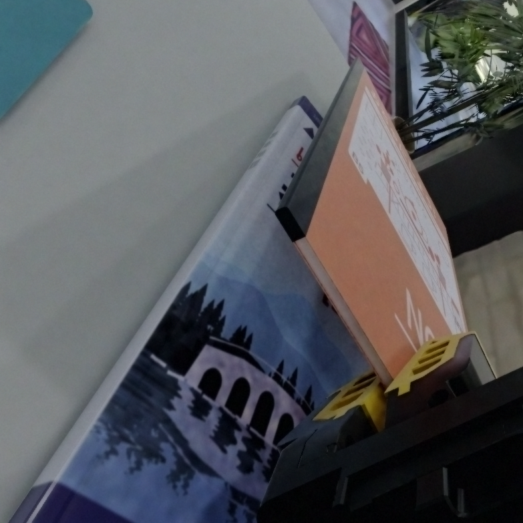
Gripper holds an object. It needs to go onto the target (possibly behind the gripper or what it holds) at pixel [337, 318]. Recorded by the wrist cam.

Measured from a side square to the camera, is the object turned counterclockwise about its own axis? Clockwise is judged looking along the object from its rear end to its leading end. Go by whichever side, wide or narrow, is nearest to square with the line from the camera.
yes

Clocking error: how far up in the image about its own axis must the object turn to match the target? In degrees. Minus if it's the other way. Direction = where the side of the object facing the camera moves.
-8

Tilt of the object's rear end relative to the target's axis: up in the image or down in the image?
up

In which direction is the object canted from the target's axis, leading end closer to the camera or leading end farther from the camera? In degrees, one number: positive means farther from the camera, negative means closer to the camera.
-13

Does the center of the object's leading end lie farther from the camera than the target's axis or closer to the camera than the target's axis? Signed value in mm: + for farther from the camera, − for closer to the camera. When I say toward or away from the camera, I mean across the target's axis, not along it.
16.1

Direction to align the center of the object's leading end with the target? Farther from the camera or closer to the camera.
closer

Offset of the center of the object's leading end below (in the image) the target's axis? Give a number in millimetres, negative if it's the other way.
-34.6

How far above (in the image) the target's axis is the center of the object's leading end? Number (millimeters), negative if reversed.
34.6

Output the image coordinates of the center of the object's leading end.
(404, 225)

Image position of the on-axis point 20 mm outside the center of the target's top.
(365, 307)

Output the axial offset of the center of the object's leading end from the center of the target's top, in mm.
52.3 mm

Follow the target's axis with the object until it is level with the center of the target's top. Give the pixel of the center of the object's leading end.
(335, 254)
